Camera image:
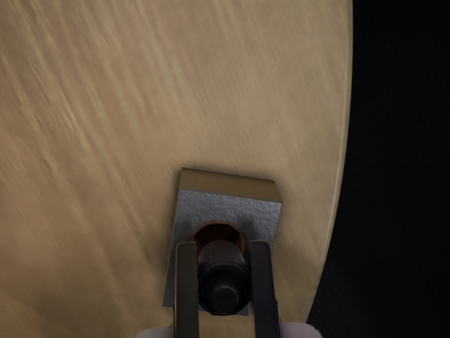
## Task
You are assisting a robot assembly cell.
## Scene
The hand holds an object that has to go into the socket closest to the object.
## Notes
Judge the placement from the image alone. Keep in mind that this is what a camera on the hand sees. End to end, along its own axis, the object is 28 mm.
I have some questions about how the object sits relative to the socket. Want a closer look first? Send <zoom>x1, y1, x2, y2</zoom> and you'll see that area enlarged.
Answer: <zoom>120, 148, 310, 338</zoom>
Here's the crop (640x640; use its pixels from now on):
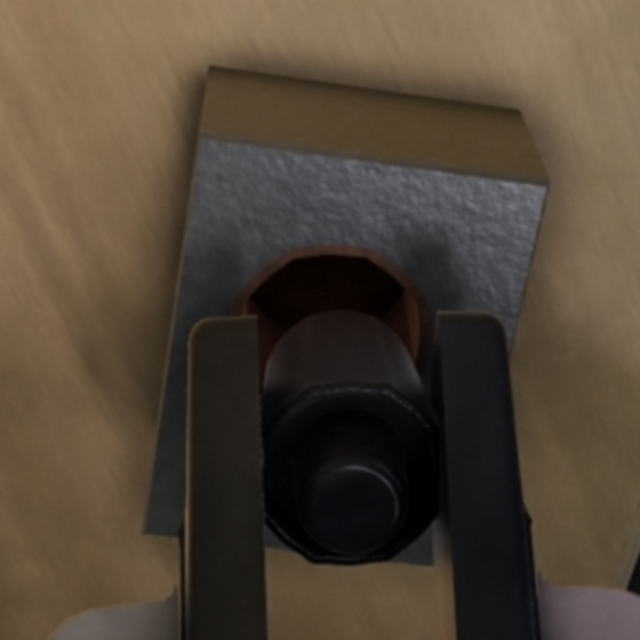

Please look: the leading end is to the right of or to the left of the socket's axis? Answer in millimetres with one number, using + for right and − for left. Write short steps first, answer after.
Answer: Leading end at (339,379), socket at (329,335)
Gap along the axis ≈ 8.4 mm
Pushed straight in, it lands at (336,339)
Its miss has a component of 6.5 px right
Scale that way ≈ 8.94 px/mm
Offset = 6.5 / 8.94 = 0.7 mm
Answer: 0.7

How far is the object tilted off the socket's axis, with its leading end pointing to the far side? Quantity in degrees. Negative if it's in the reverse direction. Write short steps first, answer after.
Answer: If it were straight, the object would be seen about 31° from end-on
It's seen about 23° from end-on
Its back end leans 31 - 23 = 8° to the near side, so its leading end points to the far side
Answer: 8

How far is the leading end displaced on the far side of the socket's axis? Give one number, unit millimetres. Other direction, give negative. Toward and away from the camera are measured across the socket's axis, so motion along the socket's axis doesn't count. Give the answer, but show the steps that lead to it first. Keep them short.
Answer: Leading end at (339,379), socket at (329,335)
Gap along the axis ≈ 8.4 mm
Pushed straight in, it lands at (336,339)
Its miss has a component of 4.0 px to the far side
Scale that way ≈ 7.89 px/mm
Offset = 4.0 / 7.89 = 0.5 mm
Answer: 0.5

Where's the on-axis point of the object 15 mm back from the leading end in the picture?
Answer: (346,440)

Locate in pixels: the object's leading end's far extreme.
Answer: (343,448)

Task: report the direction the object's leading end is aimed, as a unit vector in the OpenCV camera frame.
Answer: [-0.06, -0.19, 0.98]

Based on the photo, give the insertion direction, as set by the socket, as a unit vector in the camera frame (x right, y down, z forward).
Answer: [-0.04, -0.33, 0.94]

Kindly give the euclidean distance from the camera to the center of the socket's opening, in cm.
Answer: 16.5 cm

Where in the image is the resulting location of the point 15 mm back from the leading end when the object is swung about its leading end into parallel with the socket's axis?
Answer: (344,461)
